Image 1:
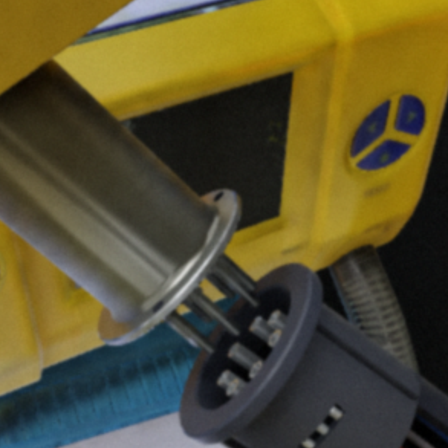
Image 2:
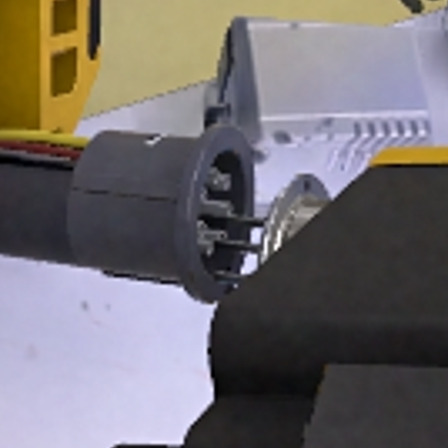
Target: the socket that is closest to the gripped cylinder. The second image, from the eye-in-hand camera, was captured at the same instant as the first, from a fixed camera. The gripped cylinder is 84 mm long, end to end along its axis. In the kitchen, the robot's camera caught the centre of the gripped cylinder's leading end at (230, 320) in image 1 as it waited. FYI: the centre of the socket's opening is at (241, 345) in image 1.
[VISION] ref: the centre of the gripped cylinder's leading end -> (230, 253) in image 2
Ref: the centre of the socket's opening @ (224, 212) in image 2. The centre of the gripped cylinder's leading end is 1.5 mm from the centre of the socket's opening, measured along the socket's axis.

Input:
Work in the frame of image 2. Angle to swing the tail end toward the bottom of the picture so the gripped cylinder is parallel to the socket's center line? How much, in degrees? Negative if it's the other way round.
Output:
+0.2

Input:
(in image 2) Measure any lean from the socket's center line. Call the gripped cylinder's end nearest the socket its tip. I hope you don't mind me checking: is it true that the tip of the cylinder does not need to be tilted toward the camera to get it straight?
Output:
No
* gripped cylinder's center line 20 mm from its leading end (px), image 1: (133, 234)
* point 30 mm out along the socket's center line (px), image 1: (68, 226)
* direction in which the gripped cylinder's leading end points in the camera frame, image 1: [0.67, 0.63, 0.40]
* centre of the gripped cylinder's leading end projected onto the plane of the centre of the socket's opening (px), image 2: (223, 252)
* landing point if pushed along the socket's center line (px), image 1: (238, 325)

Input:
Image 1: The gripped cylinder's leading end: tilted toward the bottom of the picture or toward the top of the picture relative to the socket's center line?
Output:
down

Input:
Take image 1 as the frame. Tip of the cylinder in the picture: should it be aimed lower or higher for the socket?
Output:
higher
